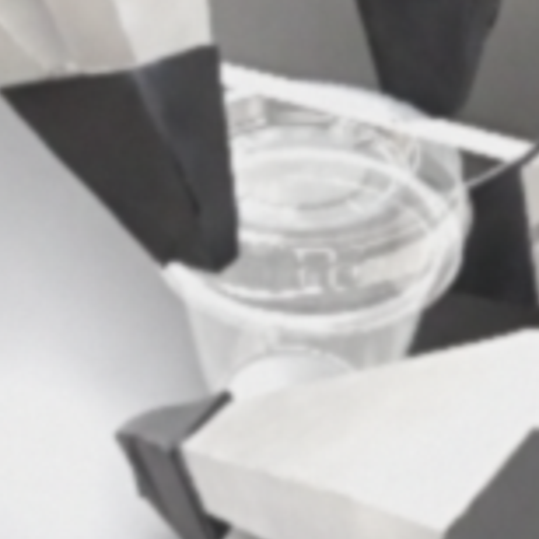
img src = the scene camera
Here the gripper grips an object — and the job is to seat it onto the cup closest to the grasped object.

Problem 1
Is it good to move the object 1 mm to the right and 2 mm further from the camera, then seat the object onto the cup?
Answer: Not yet. That move goes the wrong way. Move the object 1 mm to the right and 2 mm nearer to the camera. Then push it straight on.

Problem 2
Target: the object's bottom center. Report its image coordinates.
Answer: [298, 199]

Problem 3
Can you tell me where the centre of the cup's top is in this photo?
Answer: [306, 227]

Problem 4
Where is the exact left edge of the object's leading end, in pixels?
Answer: [129, 193]

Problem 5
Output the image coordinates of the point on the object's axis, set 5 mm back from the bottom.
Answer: [300, 167]

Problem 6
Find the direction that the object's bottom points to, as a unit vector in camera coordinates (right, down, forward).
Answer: [0.01, 0.69, 0.72]

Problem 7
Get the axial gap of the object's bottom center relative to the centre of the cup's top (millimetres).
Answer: 3

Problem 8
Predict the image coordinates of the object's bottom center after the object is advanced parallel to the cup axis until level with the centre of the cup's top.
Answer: [297, 219]

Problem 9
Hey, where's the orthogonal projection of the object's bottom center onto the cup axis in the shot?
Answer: [307, 207]
